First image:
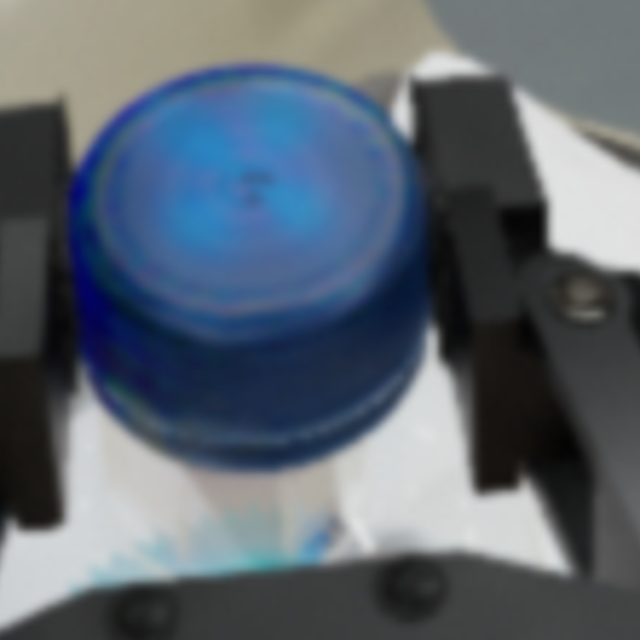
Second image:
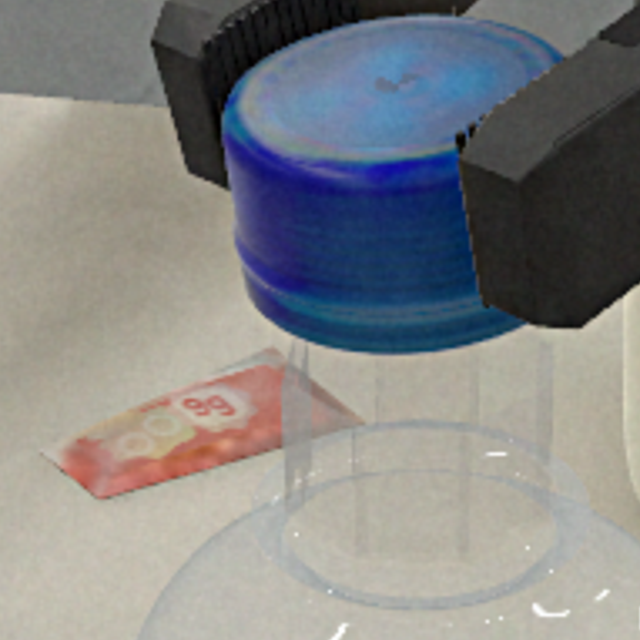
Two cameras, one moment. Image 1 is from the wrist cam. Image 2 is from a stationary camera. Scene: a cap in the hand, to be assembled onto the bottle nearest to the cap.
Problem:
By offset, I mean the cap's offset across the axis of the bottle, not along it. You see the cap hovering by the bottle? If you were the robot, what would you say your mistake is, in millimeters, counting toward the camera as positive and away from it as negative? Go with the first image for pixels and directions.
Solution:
+1.8 mm
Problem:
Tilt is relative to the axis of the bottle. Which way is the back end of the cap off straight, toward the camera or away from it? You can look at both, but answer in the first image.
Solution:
Away from the camera, by 7°.
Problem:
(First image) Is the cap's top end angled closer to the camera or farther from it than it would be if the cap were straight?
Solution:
It's angled farther from the camera.
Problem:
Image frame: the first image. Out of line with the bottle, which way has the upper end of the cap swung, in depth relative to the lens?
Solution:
Away from the lens
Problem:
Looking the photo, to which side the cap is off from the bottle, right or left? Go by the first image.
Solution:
Right
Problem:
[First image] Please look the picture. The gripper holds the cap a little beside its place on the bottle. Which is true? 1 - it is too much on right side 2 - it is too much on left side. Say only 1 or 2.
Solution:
1
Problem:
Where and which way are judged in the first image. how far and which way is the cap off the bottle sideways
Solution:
2.0 mm right
